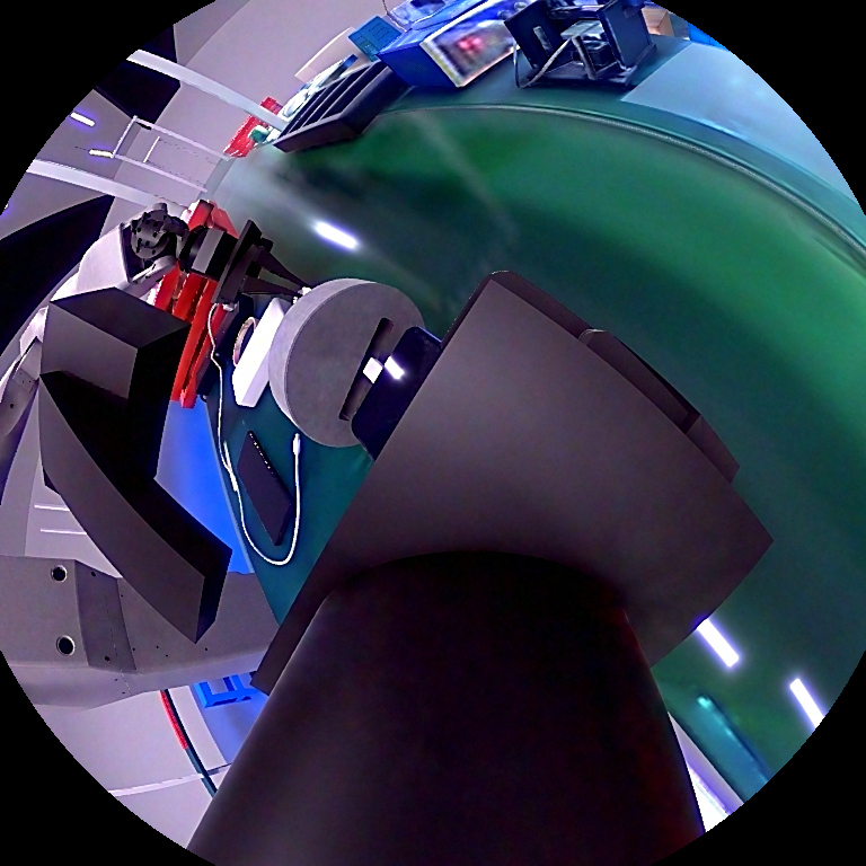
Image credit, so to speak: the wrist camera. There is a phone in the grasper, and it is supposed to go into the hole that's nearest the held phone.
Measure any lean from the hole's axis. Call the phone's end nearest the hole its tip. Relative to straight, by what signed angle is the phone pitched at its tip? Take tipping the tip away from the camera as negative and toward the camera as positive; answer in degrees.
-3°
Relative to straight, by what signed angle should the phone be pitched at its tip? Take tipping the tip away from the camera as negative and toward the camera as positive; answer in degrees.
+3°
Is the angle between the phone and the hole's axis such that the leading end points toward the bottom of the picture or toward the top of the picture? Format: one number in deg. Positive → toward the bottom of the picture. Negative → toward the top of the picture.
-11
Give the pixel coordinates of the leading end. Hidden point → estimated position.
(369, 365)
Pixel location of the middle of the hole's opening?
(365, 370)
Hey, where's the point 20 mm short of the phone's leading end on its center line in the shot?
(385, 380)
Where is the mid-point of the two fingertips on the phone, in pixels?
(472, 470)
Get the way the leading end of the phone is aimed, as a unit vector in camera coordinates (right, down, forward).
[-0.58, -0.59, 0.57]
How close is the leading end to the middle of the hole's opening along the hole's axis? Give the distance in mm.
2 mm
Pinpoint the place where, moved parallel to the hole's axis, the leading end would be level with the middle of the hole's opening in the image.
(367, 364)
